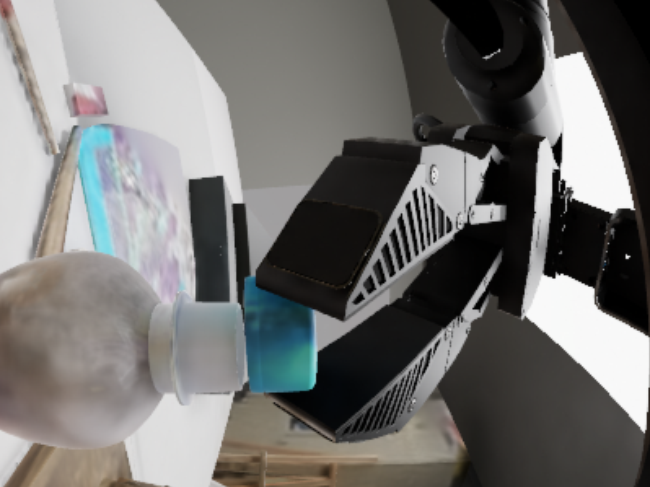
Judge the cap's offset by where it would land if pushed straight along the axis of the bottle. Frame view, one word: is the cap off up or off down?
up
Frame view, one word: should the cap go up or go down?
down
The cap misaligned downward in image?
No
